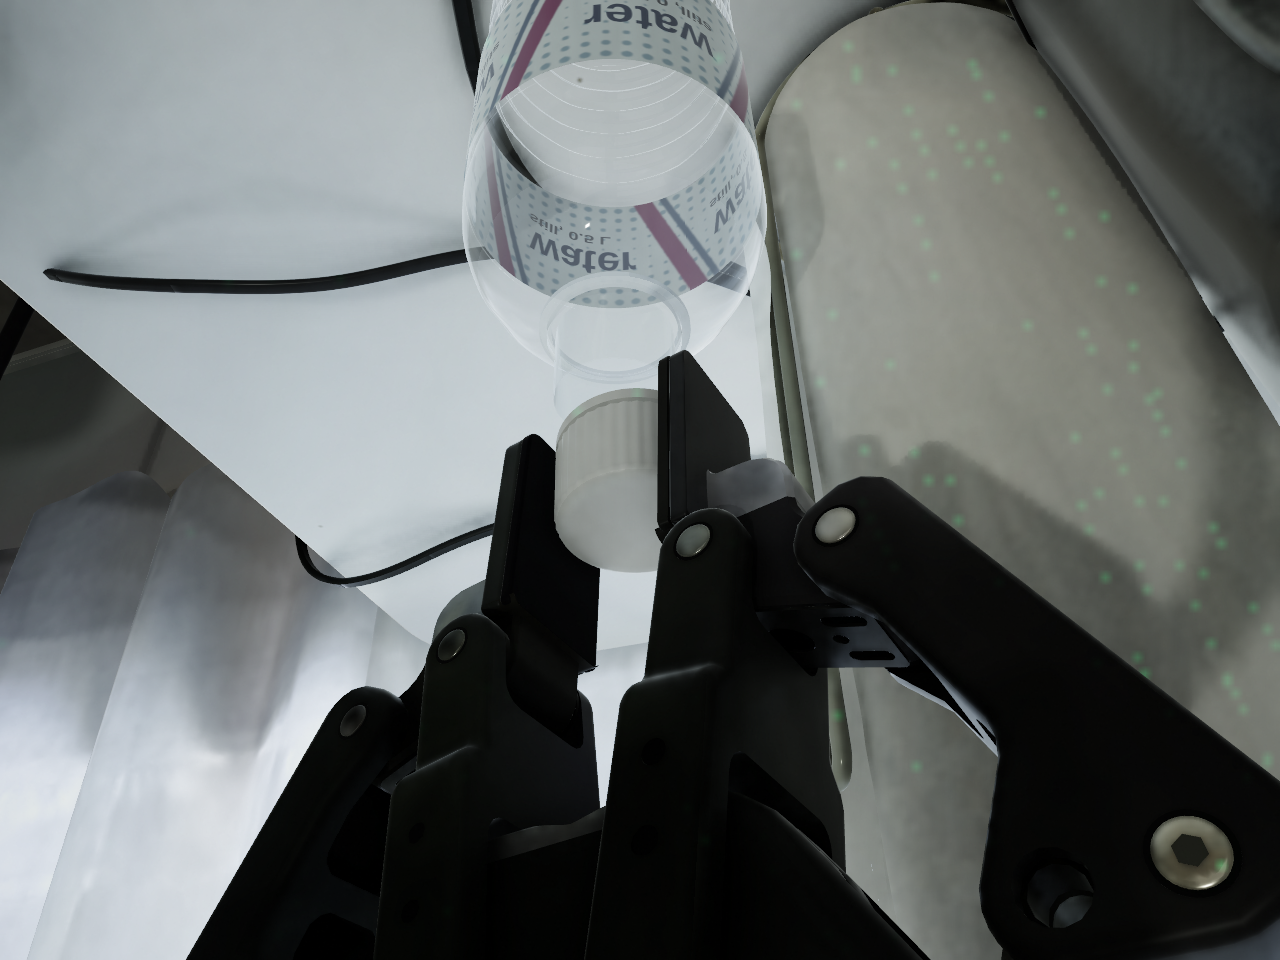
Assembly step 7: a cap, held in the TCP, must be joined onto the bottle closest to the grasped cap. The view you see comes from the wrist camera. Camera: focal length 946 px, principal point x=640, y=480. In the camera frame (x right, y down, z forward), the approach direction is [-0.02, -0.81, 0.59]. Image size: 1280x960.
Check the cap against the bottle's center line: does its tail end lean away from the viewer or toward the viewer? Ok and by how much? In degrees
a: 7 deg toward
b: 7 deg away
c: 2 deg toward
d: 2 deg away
a
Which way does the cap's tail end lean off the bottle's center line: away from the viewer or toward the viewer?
Toward
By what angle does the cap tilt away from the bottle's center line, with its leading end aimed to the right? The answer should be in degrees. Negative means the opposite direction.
0
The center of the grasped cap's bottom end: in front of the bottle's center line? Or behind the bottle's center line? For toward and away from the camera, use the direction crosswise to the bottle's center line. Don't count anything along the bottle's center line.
Behind
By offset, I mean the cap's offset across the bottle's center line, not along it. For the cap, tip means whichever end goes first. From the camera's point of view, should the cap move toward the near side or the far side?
Toward the near side.
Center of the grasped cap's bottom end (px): x=634, y=447
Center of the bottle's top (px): x=614, y=401
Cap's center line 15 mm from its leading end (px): x=636, y=511
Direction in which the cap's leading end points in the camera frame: [-0.03, -0.73, 0.69]
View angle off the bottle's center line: 49 deg
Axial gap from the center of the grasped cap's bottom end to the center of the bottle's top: 8.7 mm
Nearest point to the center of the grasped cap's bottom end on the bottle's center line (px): x=615, y=439
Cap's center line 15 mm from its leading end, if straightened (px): x=636, y=518
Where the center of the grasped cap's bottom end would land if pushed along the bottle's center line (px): x=633, y=409
